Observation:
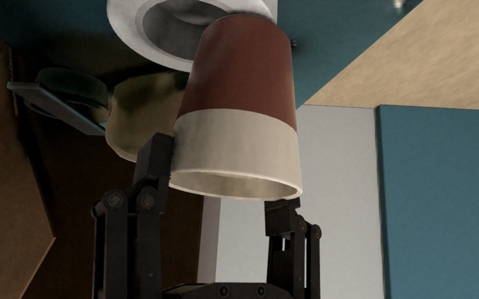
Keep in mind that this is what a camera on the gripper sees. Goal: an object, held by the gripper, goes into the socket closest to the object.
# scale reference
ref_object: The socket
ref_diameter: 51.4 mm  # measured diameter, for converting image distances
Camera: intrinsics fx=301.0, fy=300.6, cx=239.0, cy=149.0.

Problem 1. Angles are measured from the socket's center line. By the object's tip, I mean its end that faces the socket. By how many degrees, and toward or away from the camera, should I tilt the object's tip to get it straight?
3 degrees, toward the camera.

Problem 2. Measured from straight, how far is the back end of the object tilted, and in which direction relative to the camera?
3°, toward the camera

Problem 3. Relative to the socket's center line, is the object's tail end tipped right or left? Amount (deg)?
left, 3°

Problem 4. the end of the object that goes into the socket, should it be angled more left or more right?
left

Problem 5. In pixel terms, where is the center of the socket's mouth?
(194, 35)

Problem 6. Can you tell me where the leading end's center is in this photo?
(245, 43)

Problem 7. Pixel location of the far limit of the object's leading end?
(240, 67)

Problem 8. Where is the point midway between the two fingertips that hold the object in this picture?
(225, 158)

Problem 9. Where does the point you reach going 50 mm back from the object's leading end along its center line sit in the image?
(235, 135)

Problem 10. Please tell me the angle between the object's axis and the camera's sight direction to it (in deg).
53°

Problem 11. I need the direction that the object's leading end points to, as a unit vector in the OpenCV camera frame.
[0.10, -0.95, 0.30]

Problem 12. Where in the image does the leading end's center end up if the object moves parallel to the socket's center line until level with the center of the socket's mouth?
(246, 37)
